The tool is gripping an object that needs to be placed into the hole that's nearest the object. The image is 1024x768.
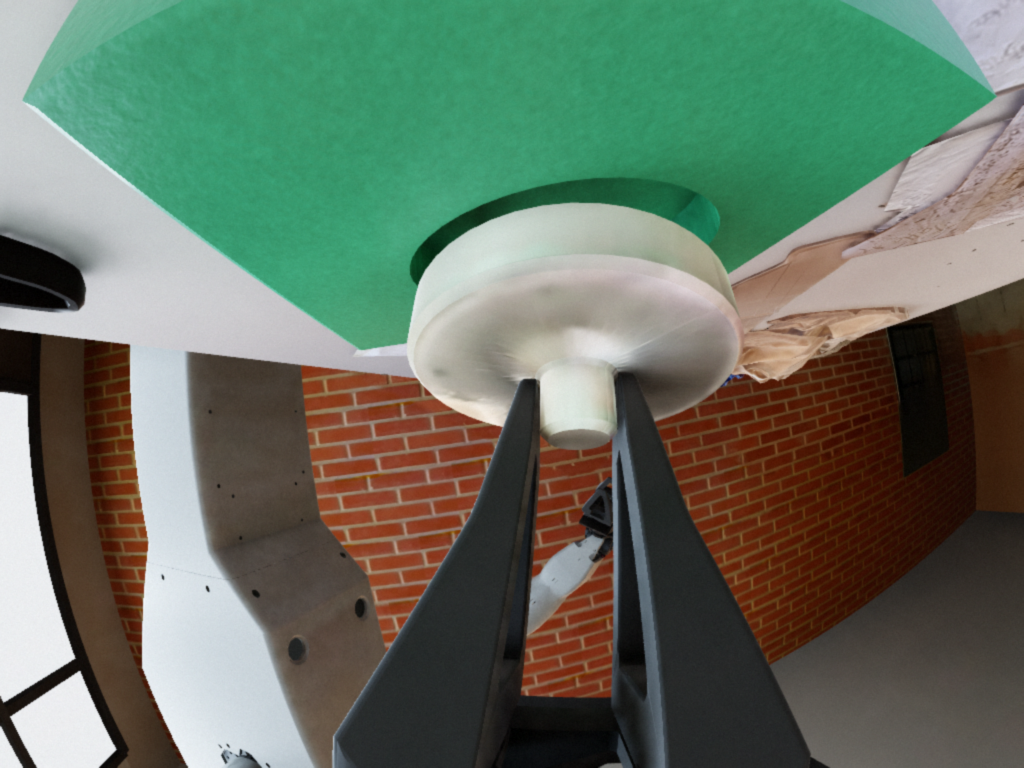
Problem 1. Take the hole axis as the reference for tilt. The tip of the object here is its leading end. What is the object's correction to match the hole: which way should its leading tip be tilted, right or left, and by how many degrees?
Left, 6 degrees

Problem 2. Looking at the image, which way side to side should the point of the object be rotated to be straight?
Left

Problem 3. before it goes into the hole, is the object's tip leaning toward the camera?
no

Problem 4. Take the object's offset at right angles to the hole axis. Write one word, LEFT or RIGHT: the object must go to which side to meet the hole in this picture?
RIGHT

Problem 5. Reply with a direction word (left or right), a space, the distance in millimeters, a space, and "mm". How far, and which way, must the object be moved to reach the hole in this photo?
right 1.0 mm

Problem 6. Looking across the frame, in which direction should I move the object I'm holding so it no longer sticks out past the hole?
To the right.
